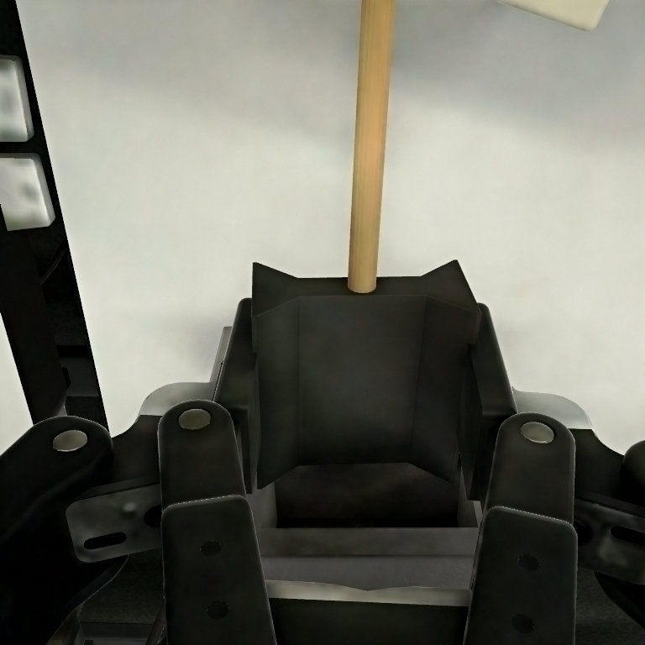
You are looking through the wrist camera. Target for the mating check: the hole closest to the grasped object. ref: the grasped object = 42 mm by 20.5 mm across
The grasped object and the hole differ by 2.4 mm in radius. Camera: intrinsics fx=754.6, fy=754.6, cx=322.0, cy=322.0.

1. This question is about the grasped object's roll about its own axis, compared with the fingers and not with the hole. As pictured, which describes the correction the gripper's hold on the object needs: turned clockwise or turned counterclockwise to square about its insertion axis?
It needs to be turned clockwise.
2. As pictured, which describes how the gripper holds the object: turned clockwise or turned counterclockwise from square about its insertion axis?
It's held turned counterclockwise from square.
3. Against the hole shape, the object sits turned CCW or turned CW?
CCW
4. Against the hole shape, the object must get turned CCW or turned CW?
CW
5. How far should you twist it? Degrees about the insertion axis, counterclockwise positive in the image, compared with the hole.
-5
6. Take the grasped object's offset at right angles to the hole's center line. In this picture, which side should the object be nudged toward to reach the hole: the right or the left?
It should be nudged toward the right.
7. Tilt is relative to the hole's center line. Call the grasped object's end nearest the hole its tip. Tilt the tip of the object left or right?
Right
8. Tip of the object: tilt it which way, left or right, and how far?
3° to the right
